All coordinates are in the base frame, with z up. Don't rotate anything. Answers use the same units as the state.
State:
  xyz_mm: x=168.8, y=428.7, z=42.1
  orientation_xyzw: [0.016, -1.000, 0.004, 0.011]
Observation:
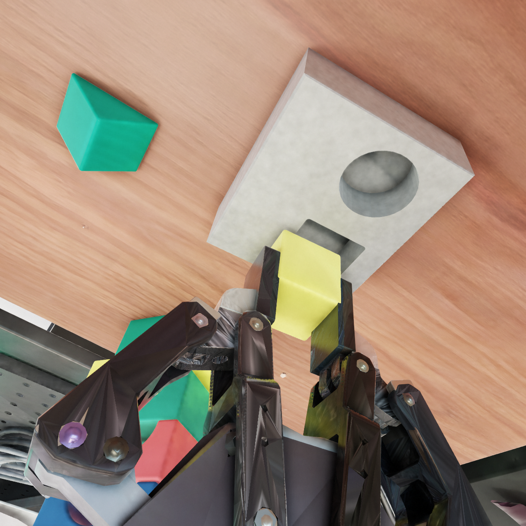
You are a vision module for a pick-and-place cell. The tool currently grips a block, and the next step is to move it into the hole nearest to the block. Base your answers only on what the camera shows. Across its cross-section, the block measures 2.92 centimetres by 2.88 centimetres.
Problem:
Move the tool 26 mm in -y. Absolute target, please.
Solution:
x=168.8, y=402.7, z=42.1

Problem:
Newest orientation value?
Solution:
[0.016, -1.000, 0.004, 0.011]

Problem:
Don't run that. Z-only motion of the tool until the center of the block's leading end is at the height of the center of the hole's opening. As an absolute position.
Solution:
x=168.8, y=428.7, z=40.2
